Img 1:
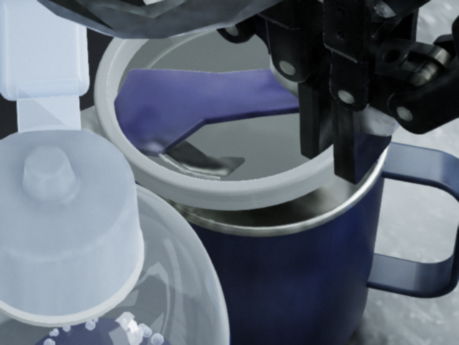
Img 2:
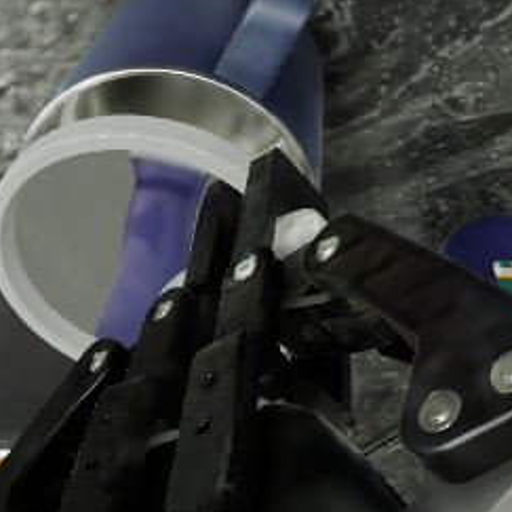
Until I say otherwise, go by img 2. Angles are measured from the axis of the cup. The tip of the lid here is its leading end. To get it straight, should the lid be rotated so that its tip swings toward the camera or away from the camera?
Away from the camera

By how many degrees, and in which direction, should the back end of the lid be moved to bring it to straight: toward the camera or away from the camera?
5°, toward the camera

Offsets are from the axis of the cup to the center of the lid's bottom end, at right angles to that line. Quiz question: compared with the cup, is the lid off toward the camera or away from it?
Away from it

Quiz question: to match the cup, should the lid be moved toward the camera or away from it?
Toward it

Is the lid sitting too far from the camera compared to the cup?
Yes
